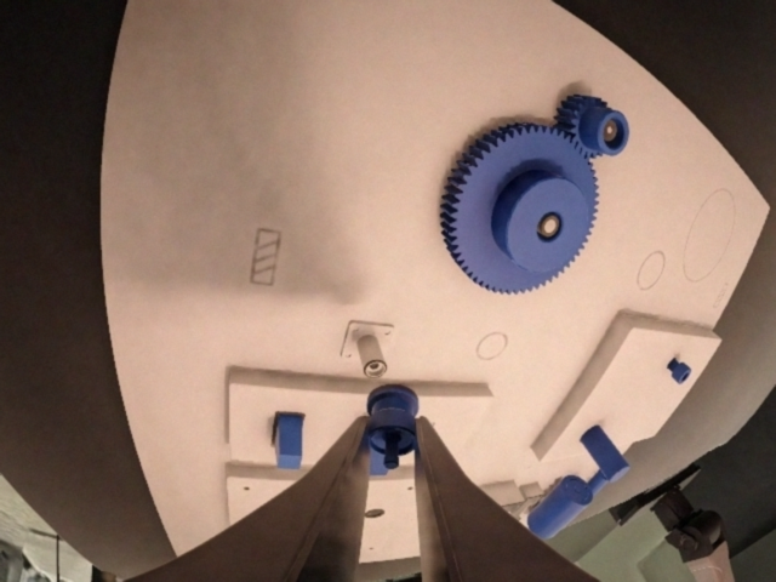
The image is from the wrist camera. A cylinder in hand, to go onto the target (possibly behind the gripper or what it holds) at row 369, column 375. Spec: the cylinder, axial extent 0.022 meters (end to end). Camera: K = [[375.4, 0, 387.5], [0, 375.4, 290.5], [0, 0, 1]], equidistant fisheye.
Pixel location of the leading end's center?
(392, 401)
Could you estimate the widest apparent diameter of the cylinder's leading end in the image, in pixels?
52 px
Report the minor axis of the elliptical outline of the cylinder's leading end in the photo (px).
35 px
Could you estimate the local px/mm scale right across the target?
2.9
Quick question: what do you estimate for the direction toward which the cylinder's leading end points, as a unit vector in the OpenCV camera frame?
[0.03, -0.49, 0.87]
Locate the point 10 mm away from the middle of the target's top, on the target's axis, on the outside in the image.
(381, 389)
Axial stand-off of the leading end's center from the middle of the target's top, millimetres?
24.7 mm
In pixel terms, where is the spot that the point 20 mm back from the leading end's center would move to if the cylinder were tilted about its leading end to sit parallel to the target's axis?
(412, 457)
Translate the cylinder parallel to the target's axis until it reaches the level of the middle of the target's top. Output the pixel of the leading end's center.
(375, 348)
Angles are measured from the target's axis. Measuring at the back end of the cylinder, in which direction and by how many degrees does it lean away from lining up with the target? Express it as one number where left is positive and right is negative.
+14°
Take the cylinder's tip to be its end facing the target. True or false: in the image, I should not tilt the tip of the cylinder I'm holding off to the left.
False
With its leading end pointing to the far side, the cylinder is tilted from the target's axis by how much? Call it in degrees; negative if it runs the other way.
4
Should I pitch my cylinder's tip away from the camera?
No.
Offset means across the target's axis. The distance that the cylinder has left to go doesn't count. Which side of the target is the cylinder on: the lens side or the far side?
the lens side
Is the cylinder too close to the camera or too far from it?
Too close
